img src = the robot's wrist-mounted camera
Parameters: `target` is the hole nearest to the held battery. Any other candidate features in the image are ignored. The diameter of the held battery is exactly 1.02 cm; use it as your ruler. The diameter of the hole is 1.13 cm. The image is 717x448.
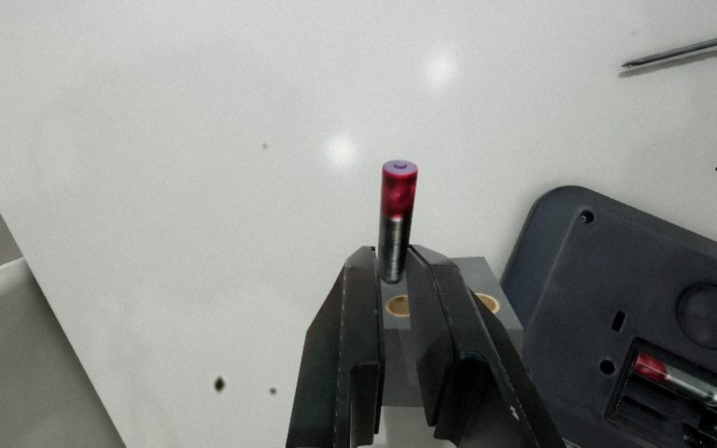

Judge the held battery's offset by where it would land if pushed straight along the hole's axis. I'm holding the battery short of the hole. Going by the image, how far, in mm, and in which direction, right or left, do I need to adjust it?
3.7 mm, right

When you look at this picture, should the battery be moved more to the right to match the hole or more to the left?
right

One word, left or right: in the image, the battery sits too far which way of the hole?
left

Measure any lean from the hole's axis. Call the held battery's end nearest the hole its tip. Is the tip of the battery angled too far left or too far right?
Too far left

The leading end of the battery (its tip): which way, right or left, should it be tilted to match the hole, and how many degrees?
Right, 8°

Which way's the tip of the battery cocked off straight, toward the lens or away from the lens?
Away
